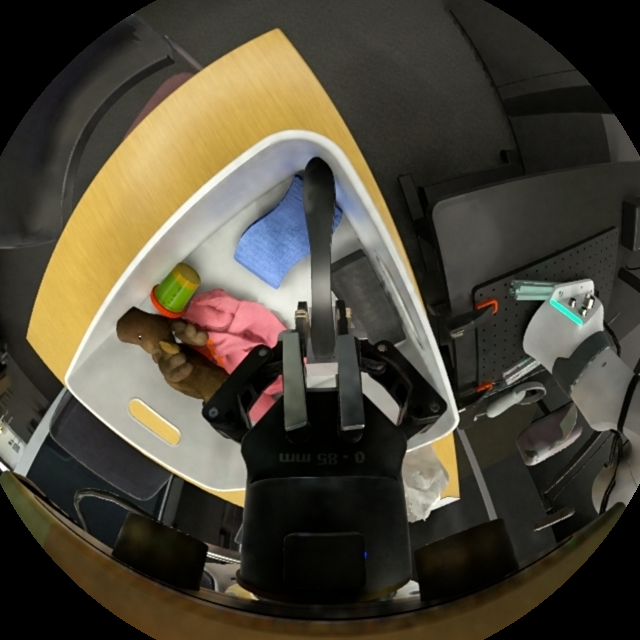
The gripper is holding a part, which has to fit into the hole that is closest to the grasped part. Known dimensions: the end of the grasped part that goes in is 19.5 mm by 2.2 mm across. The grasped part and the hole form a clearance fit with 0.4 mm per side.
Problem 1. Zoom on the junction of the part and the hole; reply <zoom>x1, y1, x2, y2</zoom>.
<zoom>280, 290, 380, 390</zoom>
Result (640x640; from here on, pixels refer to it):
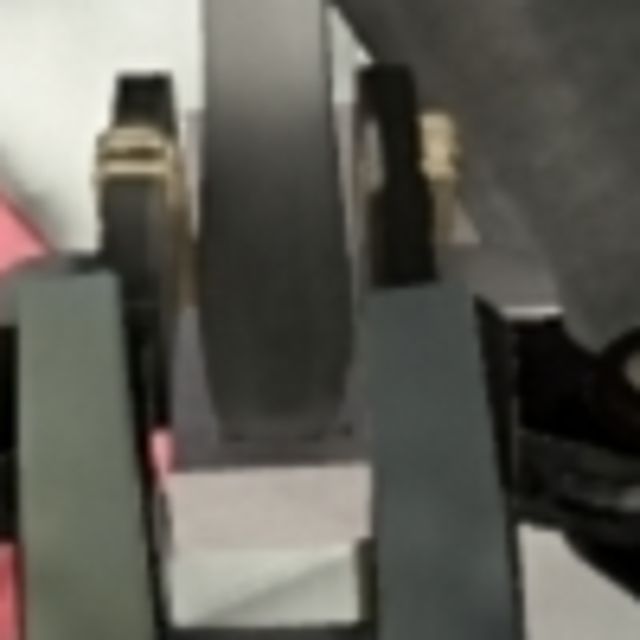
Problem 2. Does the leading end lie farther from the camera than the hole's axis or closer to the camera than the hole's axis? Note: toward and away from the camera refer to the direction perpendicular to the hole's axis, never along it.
closer
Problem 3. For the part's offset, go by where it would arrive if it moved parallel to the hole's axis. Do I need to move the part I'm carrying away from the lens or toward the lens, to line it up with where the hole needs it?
I need to move it away from the lens.
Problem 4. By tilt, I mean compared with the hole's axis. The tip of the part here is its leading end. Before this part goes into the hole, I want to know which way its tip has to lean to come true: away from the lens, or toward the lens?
Toward the lens
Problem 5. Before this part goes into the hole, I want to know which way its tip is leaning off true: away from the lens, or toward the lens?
Away from the lens
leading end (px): (278,437)
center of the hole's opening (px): (281,433)
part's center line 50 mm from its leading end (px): (272,161)
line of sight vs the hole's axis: 49 deg
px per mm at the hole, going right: 6.9
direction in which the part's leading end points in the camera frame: [0.03, 0.78, 0.63]
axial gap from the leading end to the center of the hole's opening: 2.2 mm
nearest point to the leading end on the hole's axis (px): (281,422)
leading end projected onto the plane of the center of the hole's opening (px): (279,448)
